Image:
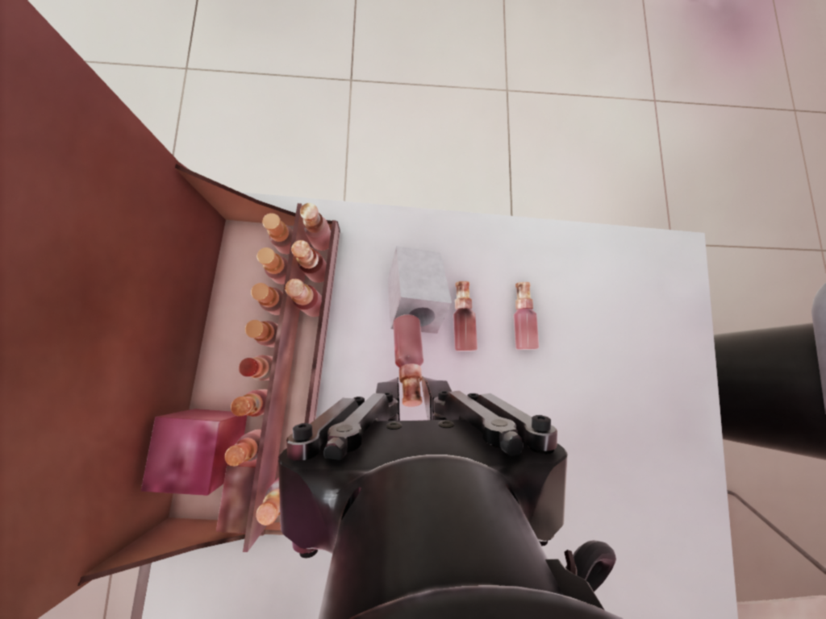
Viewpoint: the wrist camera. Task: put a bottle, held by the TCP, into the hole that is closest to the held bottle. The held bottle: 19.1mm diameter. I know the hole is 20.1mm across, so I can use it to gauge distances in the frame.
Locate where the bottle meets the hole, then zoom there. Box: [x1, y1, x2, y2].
[340, 280, 500, 440]
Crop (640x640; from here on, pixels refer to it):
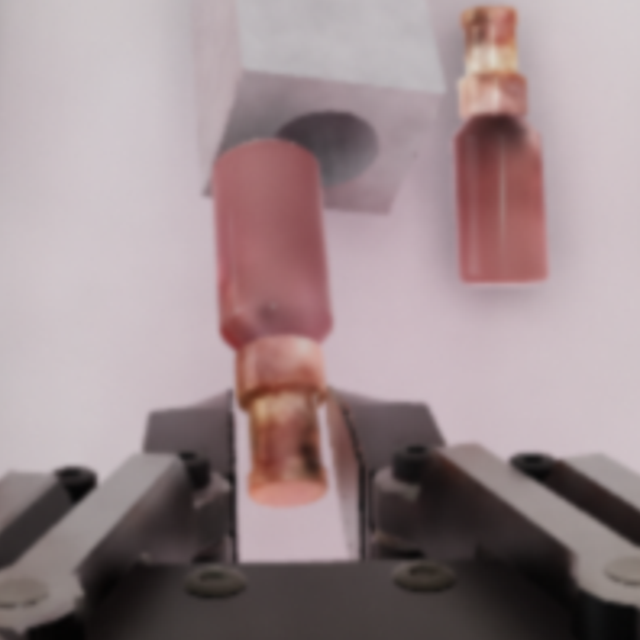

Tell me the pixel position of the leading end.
(265, 163)

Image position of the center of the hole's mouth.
(323, 150)

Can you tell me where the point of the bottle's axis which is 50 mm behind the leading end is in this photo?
(285, 435)

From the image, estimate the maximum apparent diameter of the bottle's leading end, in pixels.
106 px

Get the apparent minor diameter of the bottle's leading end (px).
54 px

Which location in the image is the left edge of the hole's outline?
(267, 156)

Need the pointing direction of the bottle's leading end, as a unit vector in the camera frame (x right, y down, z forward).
[-0.07, -0.84, 0.54]

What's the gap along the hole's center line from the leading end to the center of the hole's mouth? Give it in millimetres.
4 mm

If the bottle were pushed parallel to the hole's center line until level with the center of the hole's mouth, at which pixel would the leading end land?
(263, 145)

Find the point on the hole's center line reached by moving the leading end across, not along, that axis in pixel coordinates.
(326, 167)

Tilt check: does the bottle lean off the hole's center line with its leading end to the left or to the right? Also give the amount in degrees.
right, 1.5 deg

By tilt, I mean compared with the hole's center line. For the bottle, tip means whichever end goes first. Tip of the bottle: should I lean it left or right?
Left.

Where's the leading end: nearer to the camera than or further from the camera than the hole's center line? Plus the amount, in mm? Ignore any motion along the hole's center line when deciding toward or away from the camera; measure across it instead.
nearer, 3 mm

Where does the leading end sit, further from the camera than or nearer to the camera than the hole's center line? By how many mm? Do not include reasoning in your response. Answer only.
nearer, 3 mm

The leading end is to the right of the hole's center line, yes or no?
no

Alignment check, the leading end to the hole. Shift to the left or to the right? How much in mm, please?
right, 11 mm

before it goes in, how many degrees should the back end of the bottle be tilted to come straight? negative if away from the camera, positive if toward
+10.6°

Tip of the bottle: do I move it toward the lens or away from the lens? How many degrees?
Away from the lens, 10.6°
